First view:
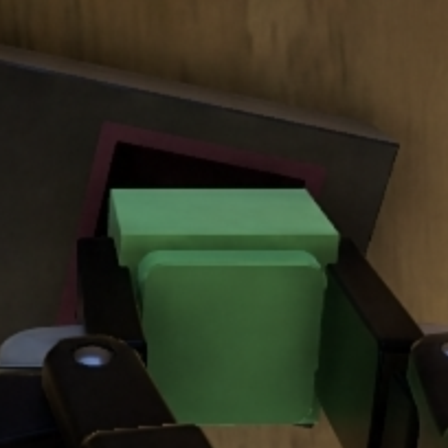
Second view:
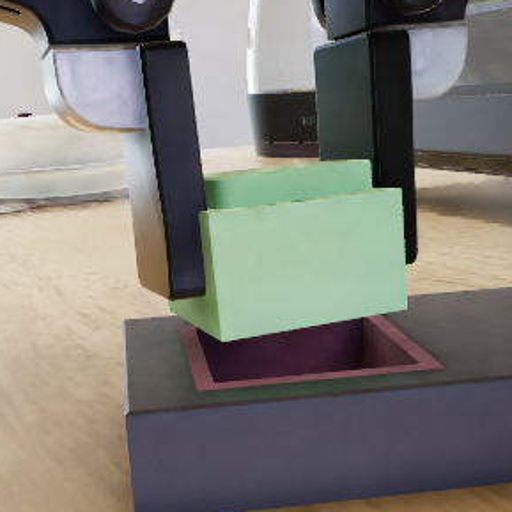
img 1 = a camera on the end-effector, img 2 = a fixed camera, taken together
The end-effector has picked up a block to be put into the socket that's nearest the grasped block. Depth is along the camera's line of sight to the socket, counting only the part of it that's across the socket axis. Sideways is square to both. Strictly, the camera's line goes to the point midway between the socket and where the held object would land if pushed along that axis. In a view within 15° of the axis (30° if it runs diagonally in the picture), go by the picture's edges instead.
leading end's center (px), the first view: [202, 277]
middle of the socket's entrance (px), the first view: [187, 250]
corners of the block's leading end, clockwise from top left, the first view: [109, 187], [306, 188], [289, 362], [103, 363]
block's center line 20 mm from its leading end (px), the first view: [224, 334]
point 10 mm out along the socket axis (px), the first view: [196, 271]
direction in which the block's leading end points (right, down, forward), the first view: [-0.03, -0.33, 0.94]
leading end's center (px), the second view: [280, 310]
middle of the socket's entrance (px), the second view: [297, 344]
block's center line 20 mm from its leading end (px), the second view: [270, 192]
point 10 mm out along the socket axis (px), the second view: [295, 287]
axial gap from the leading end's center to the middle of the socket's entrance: 5.6 mm
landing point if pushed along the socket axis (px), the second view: [281, 341]
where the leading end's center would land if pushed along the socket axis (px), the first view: [197, 266]
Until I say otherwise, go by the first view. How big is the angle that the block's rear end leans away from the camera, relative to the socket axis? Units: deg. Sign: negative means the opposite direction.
+4
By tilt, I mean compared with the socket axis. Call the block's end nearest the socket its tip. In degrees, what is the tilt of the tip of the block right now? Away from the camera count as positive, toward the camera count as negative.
-4°
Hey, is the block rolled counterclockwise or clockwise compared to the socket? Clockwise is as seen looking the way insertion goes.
counterclockwise
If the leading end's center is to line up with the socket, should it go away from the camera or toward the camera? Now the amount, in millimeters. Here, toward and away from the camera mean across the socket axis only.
toward, 3.2 mm
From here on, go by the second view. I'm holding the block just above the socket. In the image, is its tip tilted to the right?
Yes
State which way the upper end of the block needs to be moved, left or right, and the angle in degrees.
Right, 3 degrees
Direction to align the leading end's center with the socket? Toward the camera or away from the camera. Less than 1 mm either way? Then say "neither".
toward
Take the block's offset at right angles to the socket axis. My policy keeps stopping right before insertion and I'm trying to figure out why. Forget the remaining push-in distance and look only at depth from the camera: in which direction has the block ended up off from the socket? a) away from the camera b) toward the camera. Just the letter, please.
a
